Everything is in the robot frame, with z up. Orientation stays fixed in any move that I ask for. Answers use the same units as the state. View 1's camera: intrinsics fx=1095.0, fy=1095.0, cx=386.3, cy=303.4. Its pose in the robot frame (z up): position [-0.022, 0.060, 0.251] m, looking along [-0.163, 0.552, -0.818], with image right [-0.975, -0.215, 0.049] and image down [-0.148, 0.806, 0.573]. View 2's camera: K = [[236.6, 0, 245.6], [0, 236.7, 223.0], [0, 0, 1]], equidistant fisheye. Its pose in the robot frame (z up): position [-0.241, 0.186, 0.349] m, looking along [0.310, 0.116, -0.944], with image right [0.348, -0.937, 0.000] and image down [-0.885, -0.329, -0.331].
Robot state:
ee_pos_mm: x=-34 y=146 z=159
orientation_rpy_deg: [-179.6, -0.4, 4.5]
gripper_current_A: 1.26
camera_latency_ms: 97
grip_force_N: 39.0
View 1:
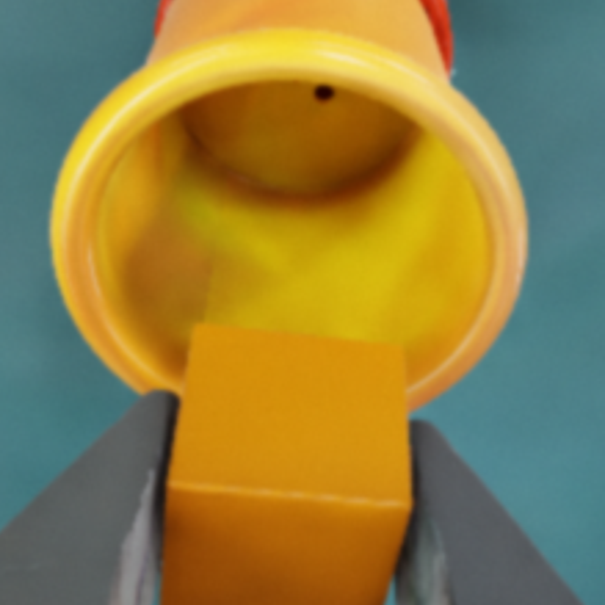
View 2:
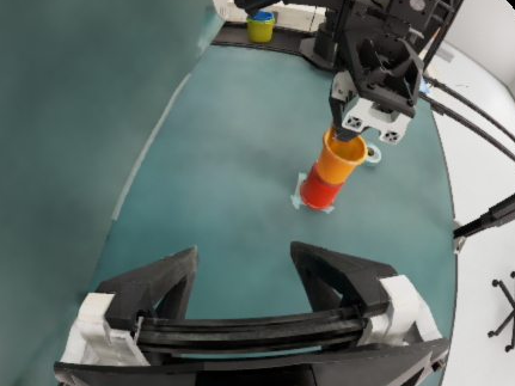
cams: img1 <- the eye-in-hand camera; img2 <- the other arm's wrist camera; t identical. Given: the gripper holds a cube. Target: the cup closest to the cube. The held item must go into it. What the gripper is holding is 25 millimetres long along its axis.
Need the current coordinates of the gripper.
x=-34 y=146 z=159
